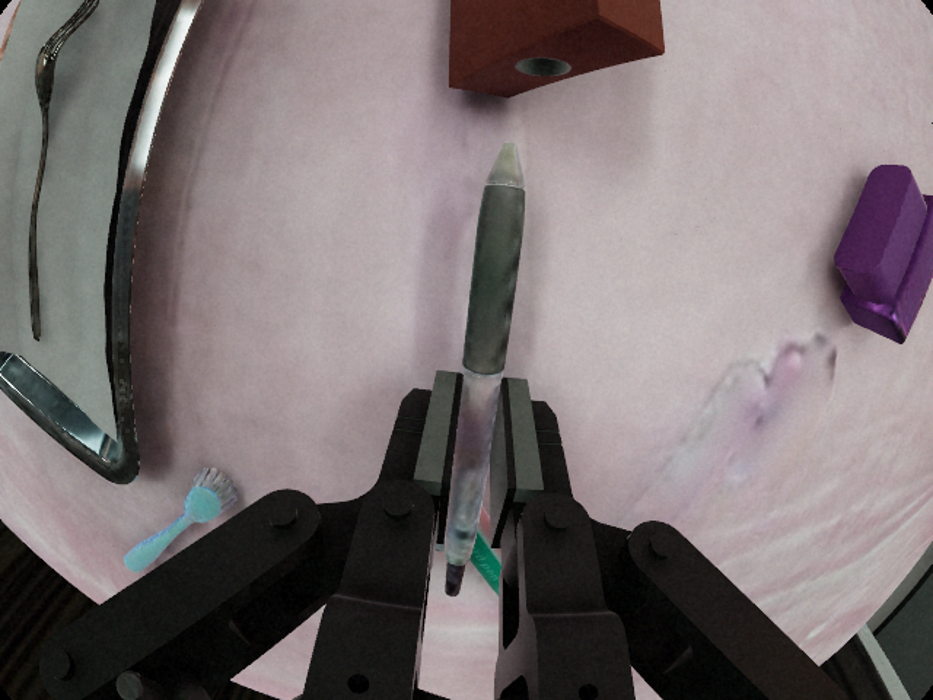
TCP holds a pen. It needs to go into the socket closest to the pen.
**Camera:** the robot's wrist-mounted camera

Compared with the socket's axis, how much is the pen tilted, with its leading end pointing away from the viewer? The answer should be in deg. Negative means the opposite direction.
1

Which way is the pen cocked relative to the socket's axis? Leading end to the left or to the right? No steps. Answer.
Right

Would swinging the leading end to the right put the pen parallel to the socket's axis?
No

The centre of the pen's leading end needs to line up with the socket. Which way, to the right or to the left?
Right

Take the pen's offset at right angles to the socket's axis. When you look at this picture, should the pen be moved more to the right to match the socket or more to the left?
right

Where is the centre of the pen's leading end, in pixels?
(509, 143)

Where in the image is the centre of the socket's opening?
(543, 67)

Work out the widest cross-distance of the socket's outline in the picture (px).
49 px

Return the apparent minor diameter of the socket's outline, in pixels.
17 px

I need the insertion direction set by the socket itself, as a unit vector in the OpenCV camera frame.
[0.01, -0.94, -0.34]

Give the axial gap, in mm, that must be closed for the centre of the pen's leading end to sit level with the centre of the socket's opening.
19 mm

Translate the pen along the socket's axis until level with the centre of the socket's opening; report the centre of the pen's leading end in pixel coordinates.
(510, 65)

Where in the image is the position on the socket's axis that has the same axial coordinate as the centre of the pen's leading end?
(542, 144)

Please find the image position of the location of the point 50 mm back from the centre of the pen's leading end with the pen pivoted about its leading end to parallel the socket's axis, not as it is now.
(503, 356)
